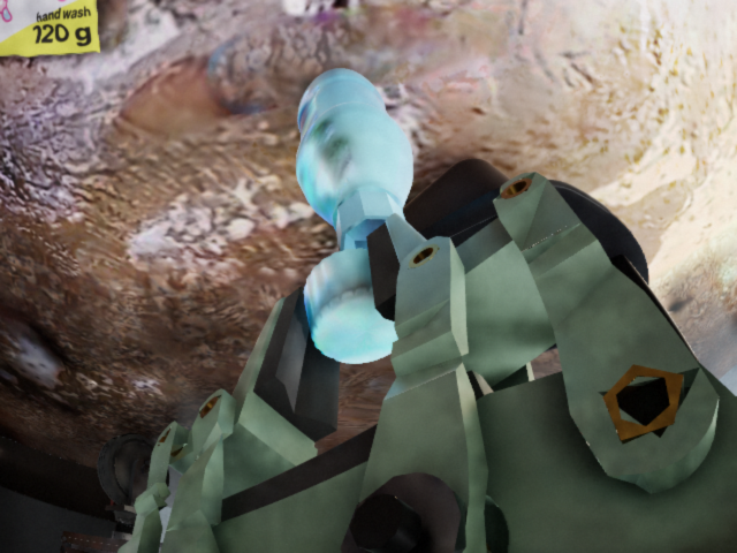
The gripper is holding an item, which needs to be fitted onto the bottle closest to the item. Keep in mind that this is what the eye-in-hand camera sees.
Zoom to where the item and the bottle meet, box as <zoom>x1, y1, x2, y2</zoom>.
<zoom>250, 170, 450, 370</zoom>
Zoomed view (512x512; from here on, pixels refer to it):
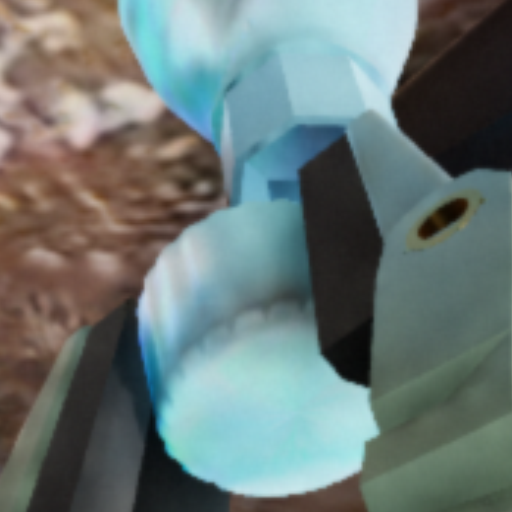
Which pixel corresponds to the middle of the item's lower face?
[261, 303]
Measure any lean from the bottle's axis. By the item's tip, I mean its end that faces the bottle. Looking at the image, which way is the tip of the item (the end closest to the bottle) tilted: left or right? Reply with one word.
left
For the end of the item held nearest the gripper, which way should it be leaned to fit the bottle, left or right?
left
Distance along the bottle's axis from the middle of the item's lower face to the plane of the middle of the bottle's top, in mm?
18.5 mm
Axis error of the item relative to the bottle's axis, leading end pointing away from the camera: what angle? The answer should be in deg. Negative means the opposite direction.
6
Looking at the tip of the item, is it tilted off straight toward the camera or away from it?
Away
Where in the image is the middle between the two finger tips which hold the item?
[263, 297]
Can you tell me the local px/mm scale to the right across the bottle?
7.1
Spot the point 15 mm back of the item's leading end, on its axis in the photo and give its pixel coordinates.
[286, 384]
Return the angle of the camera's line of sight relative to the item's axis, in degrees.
40 deg
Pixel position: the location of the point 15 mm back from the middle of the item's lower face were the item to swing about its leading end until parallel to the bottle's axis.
[275, 396]
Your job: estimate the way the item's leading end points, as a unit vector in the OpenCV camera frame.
[-0.23, -0.59, 0.77]
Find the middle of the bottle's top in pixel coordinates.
[318, 189]
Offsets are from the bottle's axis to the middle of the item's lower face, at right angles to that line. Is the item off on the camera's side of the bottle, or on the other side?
the other side
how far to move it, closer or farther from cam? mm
closer, 1.0 mm
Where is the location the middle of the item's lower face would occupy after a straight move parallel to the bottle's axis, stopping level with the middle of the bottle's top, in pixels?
[247, 209]
